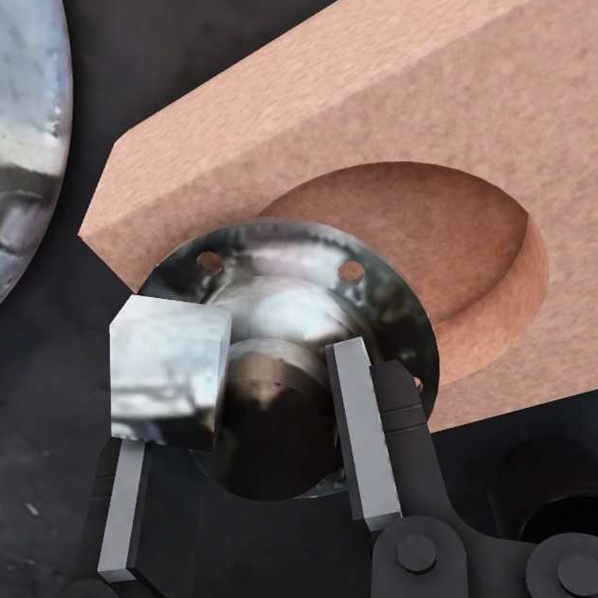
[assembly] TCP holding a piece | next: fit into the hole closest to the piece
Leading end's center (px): (276, 365)
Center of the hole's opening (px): (380, 297)
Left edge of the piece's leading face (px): (128, 362)
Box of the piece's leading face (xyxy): [127, 215, 437, 486]
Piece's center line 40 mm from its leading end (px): (251, 479)
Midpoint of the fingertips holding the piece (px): (258, 420)
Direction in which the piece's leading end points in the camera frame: [0.17, -0.45, 0.88]
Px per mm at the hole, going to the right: 4.3
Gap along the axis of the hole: 18.7 mm
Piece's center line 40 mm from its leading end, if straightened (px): (266, 528)
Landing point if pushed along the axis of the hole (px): (280, 307)
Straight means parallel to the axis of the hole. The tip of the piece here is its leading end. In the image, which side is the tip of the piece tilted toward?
Right
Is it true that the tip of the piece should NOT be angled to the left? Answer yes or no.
no
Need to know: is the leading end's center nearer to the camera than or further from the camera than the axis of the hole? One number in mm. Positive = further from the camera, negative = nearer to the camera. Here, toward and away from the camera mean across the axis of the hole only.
2.8
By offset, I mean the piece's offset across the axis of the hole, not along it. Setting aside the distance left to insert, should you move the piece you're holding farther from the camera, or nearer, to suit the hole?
Nearer
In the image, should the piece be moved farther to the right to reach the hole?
Yes
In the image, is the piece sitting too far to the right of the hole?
No
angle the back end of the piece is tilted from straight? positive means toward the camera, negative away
+19°
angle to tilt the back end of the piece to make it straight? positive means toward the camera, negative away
-19°
